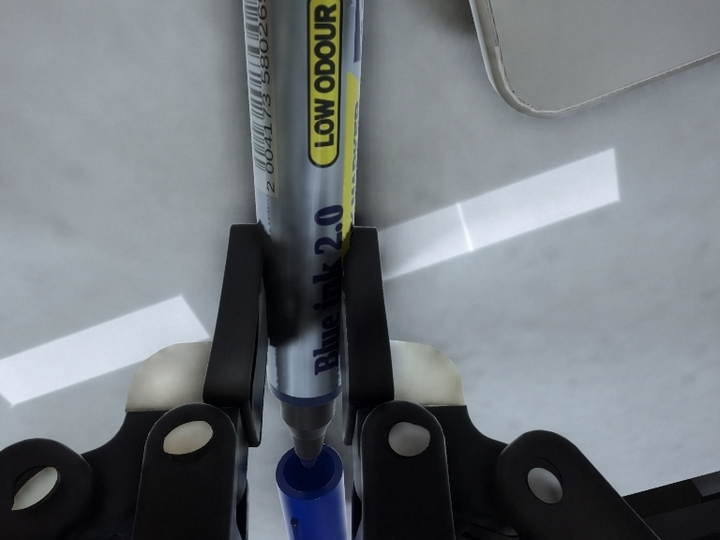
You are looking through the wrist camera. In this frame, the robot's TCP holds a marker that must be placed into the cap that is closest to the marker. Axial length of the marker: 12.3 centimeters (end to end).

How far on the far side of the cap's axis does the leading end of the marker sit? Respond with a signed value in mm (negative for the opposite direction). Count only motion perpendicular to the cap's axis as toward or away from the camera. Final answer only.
0
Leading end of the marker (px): [308, 466]
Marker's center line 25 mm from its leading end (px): [307, 397]
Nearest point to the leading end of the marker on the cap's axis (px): [308, 466]
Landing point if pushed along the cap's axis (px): [308, 468]
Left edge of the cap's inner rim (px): [283, 473]
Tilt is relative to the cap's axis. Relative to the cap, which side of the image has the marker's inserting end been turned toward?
Left
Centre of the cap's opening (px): [309, 468]
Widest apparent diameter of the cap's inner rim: 53 px
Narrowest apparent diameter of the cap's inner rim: 43 px
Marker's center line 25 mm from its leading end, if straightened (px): [299, 398]
